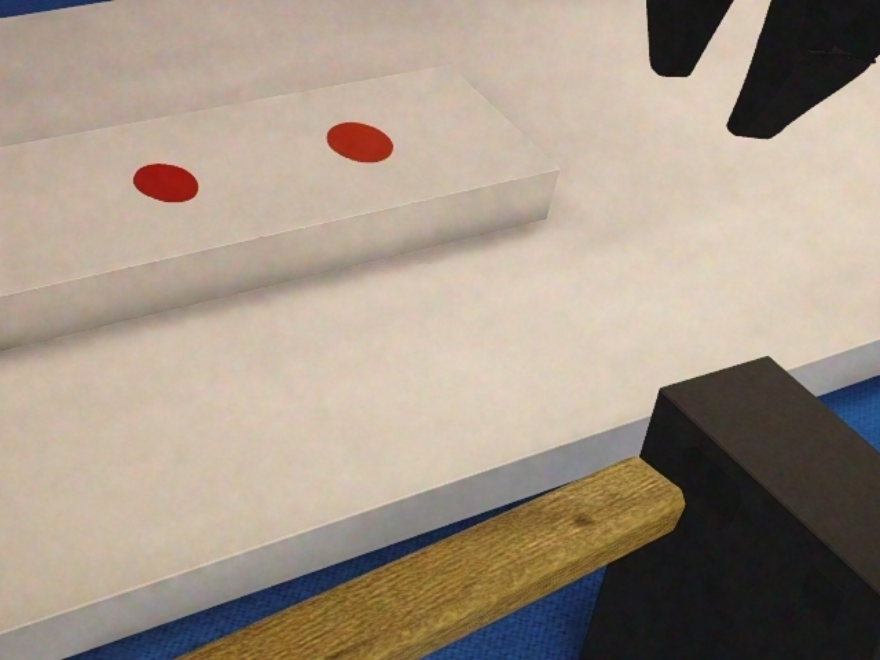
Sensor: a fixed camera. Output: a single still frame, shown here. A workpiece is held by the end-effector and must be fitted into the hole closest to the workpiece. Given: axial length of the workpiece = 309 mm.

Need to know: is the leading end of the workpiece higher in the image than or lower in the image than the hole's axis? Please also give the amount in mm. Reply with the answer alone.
2.6 mm higher
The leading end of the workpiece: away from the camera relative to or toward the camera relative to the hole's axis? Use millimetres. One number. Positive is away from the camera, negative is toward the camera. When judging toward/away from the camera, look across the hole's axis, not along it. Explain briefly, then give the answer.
Leading end at (652, 492), hole at (706, 488)
Gap along the axis ≈ 11.7 mm
Pushed straight in, it lands at (695, 478)
Its miss has a component of 7.0 px away from the camera
Scale that way ≈ 3.06 px/mm
Offset = 7.0 / 3.06 = 2.3 mm
Answer: 2.3
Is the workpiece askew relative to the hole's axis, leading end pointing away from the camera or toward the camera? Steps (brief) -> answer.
If it were straight, the workpiece would be seen about 53° from end-on
It's seen about 45° from end-on
Its rear end leans 53 - 45 = 8° toward the camera, so its leading end points away from the camera
Answer: away
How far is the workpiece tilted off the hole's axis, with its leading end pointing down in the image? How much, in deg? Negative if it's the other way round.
-5
